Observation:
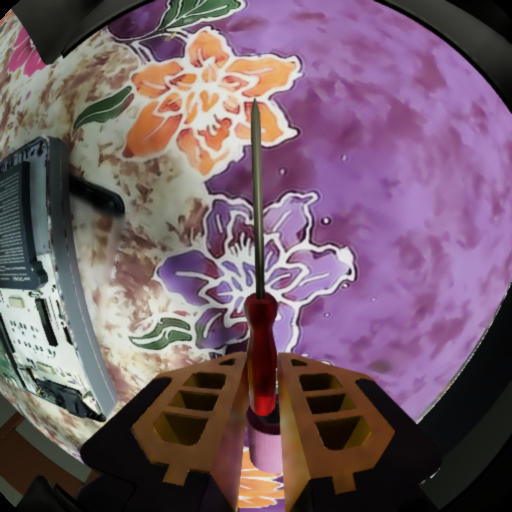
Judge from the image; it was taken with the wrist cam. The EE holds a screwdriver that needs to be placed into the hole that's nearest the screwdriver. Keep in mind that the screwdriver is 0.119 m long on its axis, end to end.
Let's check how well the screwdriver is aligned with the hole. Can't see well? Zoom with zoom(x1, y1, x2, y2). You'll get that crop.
zoom(200, 350, 320, 470)
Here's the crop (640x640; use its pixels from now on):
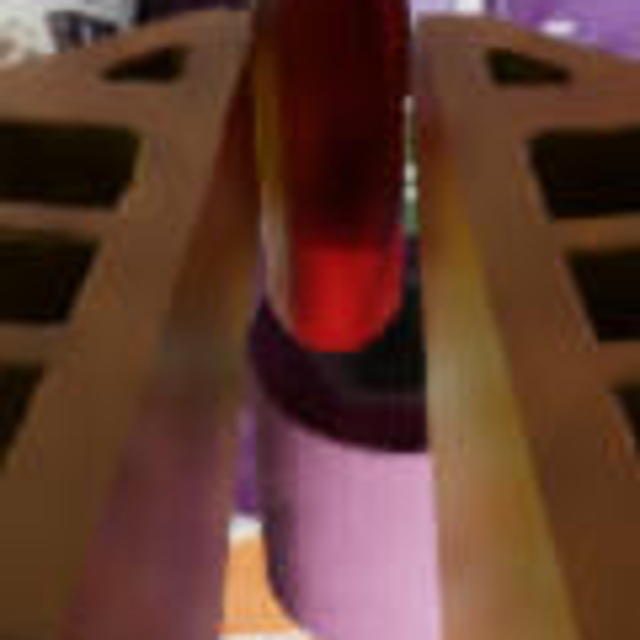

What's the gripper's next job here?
Tilt the screwdriver's back end 5 degrees to the far side, pivoting on its leading end. Move the screwdriver 6.0 mm right and 3.5 mm to the far side. Then guide it straight in.
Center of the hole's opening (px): (405, 336)
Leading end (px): (335, 321)
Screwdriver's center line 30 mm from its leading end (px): (330, 71)
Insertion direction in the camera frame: [0.02, 0.98, 0.20]
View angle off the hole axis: 41 degrees
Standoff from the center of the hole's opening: 6.1 mm
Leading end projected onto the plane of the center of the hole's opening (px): (336, 364)
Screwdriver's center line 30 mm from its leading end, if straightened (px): (333, 49)
